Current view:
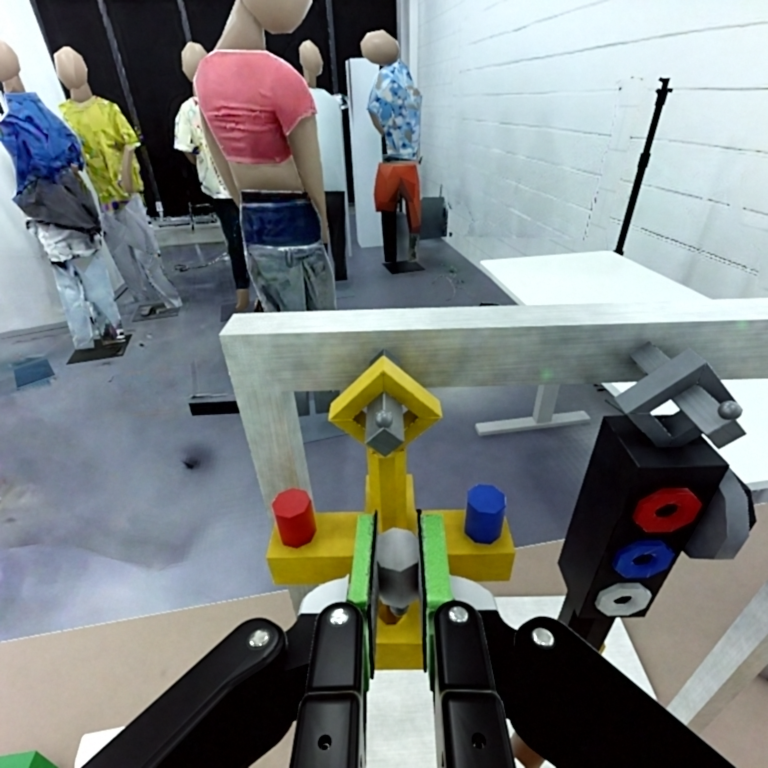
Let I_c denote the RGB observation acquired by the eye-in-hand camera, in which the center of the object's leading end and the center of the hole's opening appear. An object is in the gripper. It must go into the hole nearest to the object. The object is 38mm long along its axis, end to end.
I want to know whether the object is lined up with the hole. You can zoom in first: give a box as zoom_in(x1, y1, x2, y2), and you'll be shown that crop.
zoom_in(350, 560, 450, 660)
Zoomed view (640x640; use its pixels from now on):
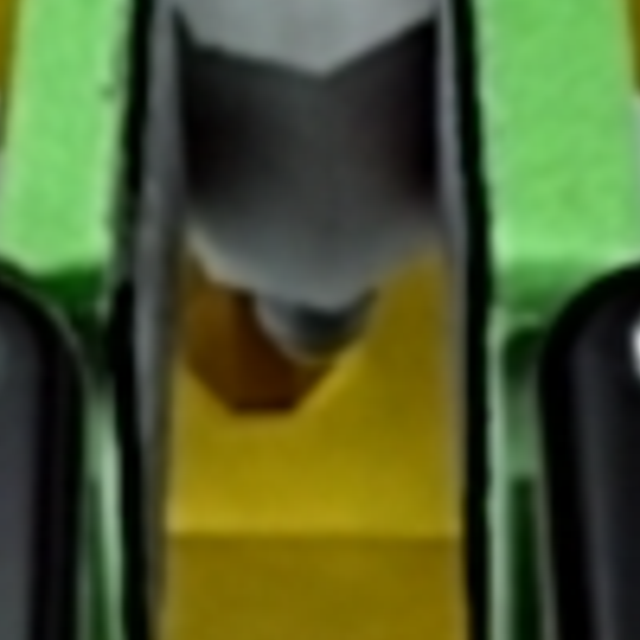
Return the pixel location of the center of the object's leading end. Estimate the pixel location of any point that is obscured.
(317, 337)
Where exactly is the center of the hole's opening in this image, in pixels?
(261, 324)
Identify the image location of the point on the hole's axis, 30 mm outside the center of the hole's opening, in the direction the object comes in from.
(247, 21)
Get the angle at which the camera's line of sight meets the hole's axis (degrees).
28.8
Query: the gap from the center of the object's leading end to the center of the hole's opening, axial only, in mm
3.3
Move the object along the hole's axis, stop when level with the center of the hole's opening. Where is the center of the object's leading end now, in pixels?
(318, 367)
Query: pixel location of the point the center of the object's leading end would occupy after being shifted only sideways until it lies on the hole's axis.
(259, 293)
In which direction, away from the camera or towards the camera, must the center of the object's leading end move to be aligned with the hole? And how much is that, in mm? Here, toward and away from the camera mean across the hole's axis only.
2.7 mm away
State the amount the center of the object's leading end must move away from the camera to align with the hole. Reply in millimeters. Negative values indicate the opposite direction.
+2.7
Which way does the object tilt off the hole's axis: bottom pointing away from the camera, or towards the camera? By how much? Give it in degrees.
1.0° towards
